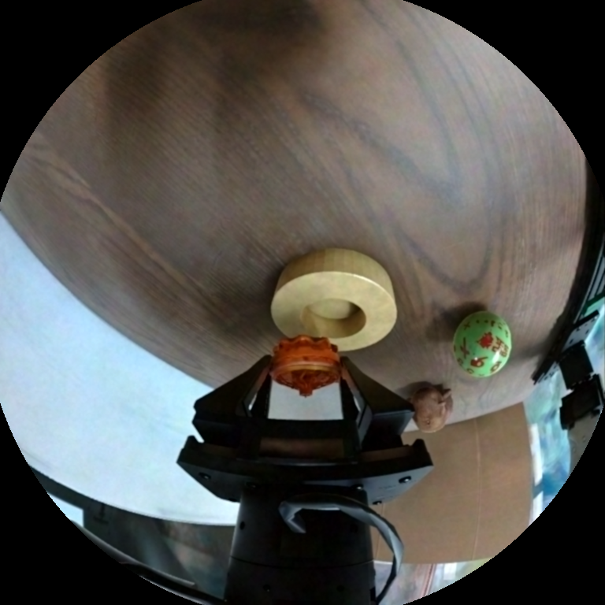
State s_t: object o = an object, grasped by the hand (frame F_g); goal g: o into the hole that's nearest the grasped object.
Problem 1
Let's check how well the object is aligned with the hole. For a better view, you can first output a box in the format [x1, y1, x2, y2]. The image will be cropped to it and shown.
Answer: [250, 250, 420, 420]
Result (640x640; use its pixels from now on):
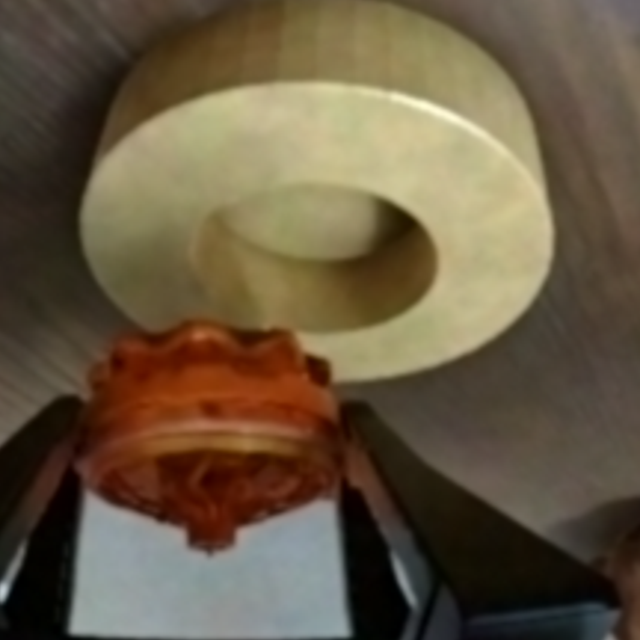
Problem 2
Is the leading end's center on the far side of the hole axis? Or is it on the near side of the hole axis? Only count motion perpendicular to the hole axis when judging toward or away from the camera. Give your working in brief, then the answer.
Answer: Leading end at (209, 377), hole at (314, 267)
Gap along the axis ≈ 26.2 mm
Pushed straight in, it lands at (224, 273)
Its miss has a component of 15.9 px to the far side
Scale that way ≈ 2.71 px/mm
Offset = 15.9 / 2.71 = 5.9 mm
Final answer: far side
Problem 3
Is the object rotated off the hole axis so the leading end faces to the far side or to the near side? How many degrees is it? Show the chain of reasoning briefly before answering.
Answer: If it were straight, the object would be seen about 62° from end-on
It's seen about 65° from end-on
Its tail end leans 65 - 62 = 3° to the far side, so its leading end points to the near side
Final answer: near side, 3°
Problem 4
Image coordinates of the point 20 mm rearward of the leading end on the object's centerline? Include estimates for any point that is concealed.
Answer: (210, 469)
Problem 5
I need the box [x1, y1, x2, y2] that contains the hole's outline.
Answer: [190, 182, 439, 334]
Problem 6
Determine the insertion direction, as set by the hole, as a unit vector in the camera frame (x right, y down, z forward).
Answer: [0.14, -0.75, 0.65]
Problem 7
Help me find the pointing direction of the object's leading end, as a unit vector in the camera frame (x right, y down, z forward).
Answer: [0.00, -0.79, 0.61]
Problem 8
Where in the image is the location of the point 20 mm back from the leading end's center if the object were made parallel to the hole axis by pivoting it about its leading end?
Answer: (196, 466)
